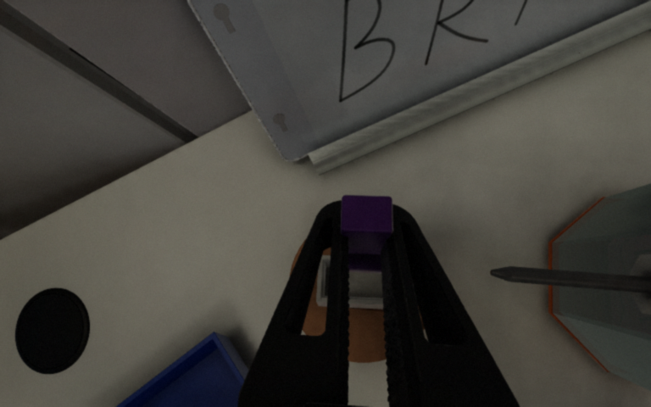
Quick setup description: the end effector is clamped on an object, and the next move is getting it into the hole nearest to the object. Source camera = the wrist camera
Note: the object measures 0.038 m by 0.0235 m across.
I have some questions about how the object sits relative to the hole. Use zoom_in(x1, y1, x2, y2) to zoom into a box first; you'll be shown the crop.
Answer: zoom_in(180, 137, 450, 407)
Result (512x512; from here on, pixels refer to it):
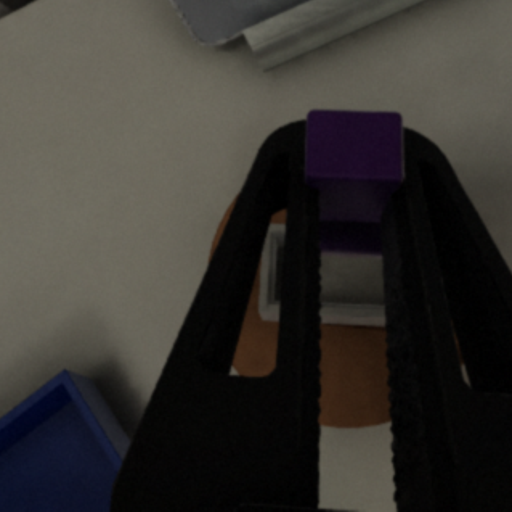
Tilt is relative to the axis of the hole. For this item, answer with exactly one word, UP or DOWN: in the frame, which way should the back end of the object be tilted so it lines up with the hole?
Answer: DOWN
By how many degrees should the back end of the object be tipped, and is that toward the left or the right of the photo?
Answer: 6°, toward the left.
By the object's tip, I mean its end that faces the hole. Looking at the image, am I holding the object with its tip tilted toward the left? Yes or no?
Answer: Yes
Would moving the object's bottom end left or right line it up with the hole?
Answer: Right
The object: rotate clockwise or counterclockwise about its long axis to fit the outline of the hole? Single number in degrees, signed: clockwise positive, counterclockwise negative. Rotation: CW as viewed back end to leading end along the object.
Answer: +4
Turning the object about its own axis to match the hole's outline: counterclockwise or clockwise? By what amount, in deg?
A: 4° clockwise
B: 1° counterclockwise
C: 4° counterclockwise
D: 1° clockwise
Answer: A
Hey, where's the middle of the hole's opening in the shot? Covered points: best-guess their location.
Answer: x=341, y=282
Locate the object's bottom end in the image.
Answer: x=332, y=281
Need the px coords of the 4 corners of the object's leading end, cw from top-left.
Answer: x=266, y=237, x=401, y=242, x=402, y=327, x=262, y=320
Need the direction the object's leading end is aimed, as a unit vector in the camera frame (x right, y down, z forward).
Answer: [0.04, 0.38, 0.92]
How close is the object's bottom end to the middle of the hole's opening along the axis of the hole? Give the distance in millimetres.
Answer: Can't tell exactly from nearly end-on: roughly 0 to 23 mm. A side view would settle it.
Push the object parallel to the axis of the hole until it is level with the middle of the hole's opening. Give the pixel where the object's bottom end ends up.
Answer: x=334, y=279
